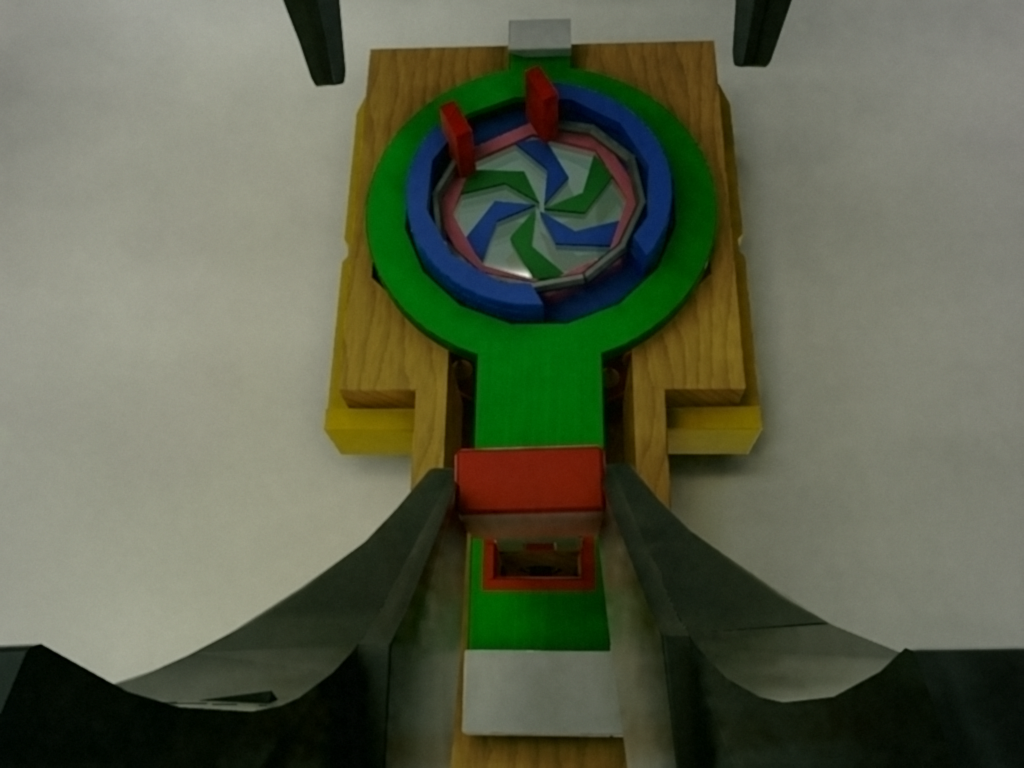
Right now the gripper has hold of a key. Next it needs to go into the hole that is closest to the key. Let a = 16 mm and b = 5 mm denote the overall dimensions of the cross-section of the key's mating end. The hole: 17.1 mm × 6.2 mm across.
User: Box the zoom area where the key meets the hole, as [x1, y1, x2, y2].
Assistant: [430, 420, 620, 610]
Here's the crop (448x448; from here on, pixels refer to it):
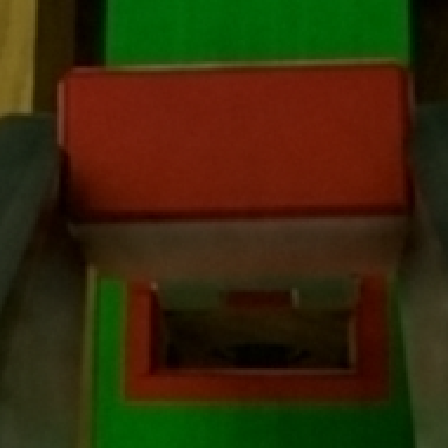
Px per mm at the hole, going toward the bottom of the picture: 11.5
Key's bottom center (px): (260, 286)
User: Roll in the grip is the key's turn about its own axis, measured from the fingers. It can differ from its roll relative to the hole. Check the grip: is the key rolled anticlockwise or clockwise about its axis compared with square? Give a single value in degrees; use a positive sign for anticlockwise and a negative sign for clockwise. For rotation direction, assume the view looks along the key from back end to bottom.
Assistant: 0.2
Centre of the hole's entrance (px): (256, 333)
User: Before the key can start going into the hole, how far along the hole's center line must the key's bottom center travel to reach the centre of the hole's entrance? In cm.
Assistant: Can't tell exactly when looking along the axis: roughly 0.4 to 2.4 cm. A side view would settle it.
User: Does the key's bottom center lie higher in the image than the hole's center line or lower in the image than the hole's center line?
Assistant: Higher
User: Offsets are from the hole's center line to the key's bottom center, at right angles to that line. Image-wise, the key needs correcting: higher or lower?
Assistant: Lower
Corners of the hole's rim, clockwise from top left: (155, 295), (357, 295), (358, 371), (154, 370)
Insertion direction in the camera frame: [0.05, 0.39, 0.92]
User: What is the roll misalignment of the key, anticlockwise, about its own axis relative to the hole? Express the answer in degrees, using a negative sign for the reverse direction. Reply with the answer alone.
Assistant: 1.4
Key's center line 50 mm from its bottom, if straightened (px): (243, 99)
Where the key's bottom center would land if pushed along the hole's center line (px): (262, 305)
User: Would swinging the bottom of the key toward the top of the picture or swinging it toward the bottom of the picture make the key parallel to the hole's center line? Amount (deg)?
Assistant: Down, 3.5°
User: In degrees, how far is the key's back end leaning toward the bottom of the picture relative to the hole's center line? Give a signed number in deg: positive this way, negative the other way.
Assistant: 3.5
